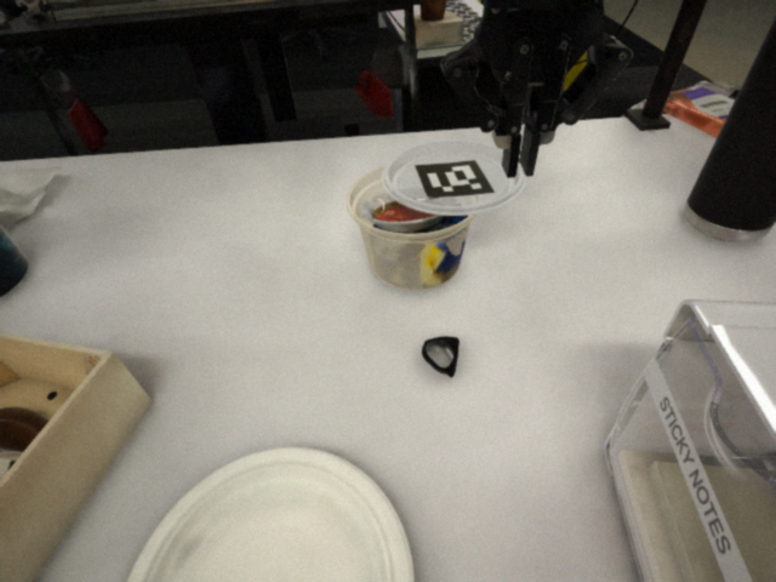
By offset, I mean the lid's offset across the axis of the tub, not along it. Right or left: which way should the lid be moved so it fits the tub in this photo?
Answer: left

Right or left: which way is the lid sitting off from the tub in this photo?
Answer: right

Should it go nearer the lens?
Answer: Yes

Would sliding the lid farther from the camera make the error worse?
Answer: Yes

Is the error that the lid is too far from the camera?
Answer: Yes
